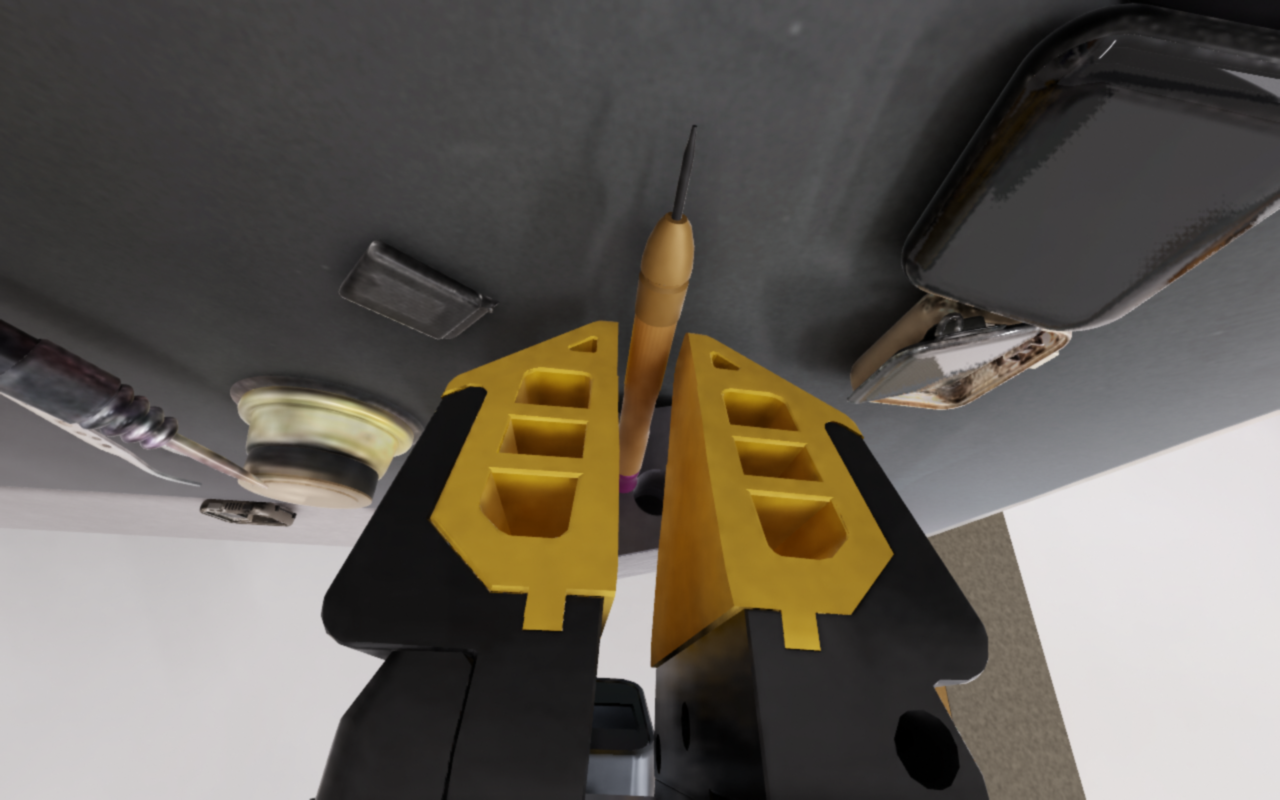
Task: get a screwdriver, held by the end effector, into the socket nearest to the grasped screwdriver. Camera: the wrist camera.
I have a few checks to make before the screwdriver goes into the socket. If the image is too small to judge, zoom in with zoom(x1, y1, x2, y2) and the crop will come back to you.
zoom(520, 410, 690, 580)
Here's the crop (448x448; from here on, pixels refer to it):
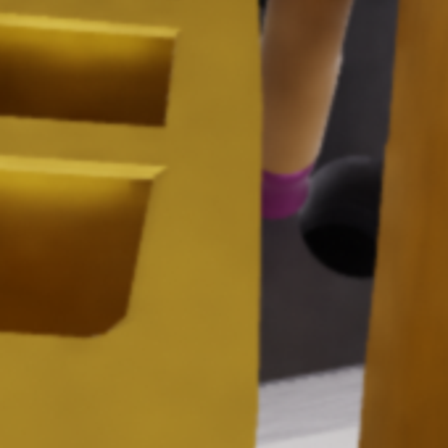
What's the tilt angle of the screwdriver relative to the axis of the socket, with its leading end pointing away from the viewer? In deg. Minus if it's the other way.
-13
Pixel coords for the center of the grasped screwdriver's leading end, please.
(271, 189)
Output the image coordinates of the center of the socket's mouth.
(360, 215)
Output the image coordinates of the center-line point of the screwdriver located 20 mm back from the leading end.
(292, 84)
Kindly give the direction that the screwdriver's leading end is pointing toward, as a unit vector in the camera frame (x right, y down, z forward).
[-0.13, 0.63, 0.77]
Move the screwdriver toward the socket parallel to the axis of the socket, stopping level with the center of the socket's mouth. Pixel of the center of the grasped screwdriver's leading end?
(270, 194)
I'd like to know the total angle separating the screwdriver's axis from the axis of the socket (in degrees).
13
